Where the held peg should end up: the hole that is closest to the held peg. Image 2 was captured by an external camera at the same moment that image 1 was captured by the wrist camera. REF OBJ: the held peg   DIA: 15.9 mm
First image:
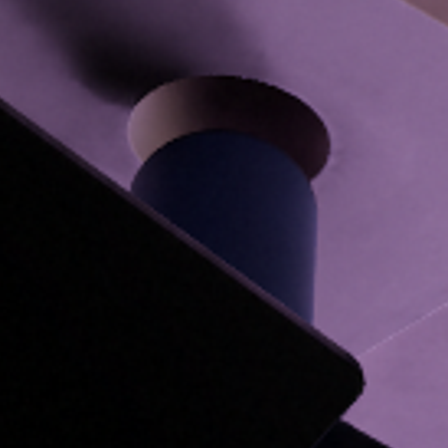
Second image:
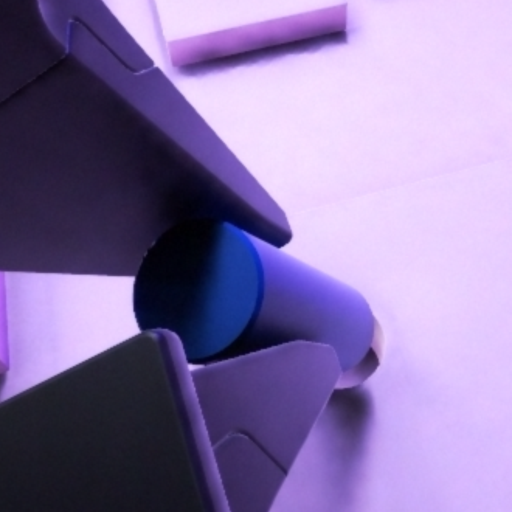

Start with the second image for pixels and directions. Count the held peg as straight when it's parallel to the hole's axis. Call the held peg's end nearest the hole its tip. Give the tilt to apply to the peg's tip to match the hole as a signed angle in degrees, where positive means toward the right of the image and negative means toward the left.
-17°

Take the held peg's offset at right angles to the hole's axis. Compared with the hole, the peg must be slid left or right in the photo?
Right

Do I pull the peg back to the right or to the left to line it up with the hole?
right

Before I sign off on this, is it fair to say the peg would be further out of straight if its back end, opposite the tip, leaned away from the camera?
No

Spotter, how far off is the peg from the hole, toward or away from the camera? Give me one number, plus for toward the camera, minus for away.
+1.3 mm

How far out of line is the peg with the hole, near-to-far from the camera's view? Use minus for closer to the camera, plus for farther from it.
-1.3 mm

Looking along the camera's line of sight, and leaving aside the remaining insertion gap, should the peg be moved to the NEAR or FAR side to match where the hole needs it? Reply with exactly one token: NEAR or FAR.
FAR
